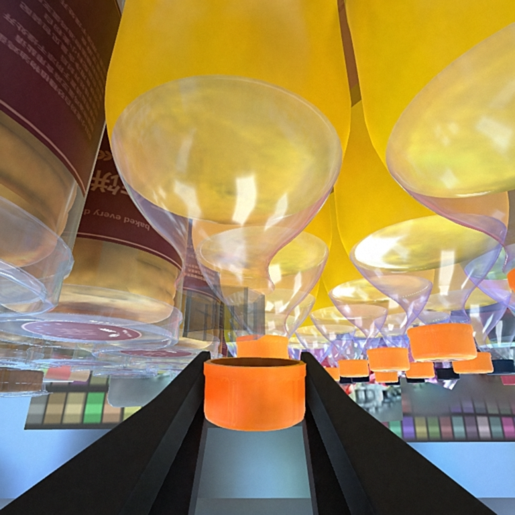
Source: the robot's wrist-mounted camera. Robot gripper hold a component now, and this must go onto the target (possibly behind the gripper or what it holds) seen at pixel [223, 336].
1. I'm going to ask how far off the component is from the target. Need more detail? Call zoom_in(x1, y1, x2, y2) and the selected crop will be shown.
zoom_in(150, 240, 400, 490)
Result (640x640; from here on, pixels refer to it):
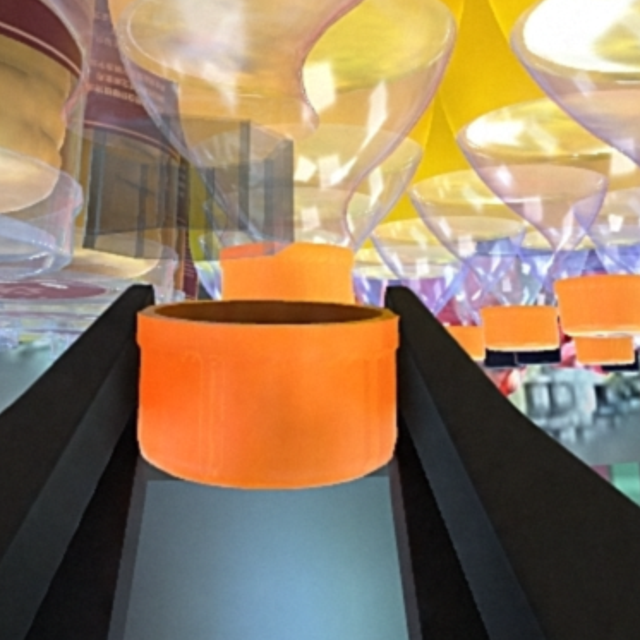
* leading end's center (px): [268, 311]
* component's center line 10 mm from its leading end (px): [267, 398]
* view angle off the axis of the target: 81°
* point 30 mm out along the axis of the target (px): [175, 528]
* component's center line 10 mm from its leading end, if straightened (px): [268, 400]
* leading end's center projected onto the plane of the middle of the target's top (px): [268, 249]

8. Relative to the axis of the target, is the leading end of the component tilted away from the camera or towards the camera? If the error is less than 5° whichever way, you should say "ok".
towards

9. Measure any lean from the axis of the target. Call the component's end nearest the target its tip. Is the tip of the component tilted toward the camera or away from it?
toward

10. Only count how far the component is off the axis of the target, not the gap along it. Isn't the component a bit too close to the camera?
No

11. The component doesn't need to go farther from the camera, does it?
No, it doesn't.
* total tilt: 11°
